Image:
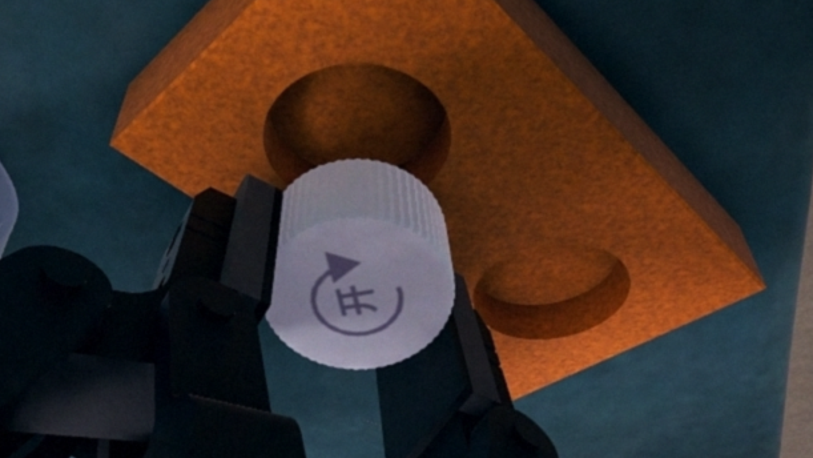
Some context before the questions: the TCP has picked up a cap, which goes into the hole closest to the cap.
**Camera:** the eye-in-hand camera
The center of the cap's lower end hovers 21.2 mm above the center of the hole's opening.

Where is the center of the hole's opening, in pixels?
(356, 142)
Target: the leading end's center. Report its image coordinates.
(356, 237)
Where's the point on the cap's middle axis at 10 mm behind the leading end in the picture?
(356, 269)
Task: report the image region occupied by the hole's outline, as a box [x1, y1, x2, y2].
[263, 63, 451, 208]
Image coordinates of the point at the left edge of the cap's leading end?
(268, 236)
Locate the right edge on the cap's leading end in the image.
(445, 237)
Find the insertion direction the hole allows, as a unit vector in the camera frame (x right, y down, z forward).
[0.02, -0.74, 0.67]
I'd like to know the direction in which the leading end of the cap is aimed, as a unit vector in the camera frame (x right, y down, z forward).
[0.02, -0.55, 0.83]
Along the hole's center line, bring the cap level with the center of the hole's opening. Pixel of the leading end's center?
(357, 158)
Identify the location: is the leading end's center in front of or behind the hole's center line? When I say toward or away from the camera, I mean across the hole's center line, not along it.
Behind
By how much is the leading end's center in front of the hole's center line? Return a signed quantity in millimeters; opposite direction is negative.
-4.0
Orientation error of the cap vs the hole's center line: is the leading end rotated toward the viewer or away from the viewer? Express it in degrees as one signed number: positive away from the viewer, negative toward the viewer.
14.2
